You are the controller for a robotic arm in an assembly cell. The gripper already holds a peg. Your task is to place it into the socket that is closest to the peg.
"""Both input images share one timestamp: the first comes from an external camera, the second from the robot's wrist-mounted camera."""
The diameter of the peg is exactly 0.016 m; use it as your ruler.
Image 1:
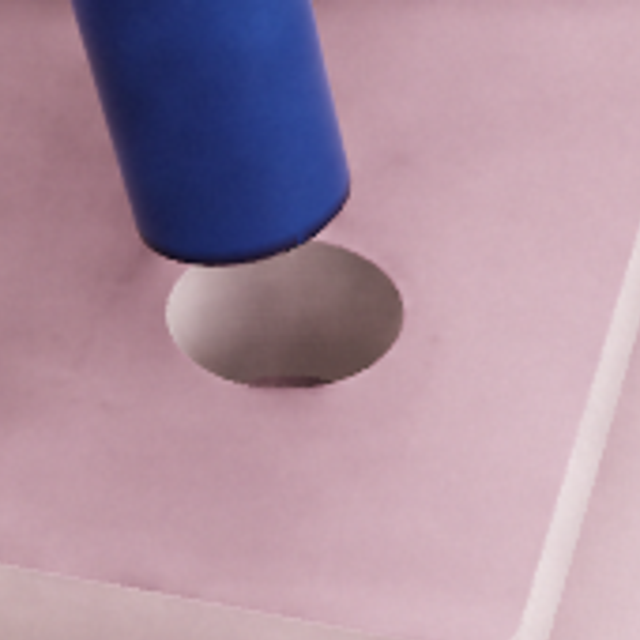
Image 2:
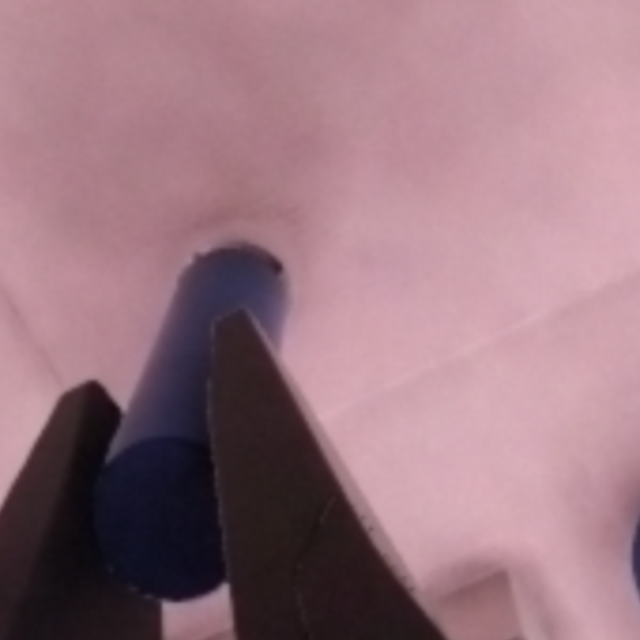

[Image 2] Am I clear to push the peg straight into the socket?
No. Tilt the peg's back end 5.5° right and 10.2° farther from the camera, pivoting on its leading end. Shift the peg 3.7 mm farther from the camera. Then guide it straight in.
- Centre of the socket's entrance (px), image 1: (285, 310)
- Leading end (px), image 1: (244, 204)
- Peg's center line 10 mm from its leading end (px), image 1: (213, 86)
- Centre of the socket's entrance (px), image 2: (233, 295)
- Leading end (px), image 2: (230, 303)
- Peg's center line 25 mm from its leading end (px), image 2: (206, 392)
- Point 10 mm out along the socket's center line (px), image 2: (232, 337)
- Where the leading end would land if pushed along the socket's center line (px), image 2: (232, 272)
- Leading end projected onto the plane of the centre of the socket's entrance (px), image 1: (246, 289)
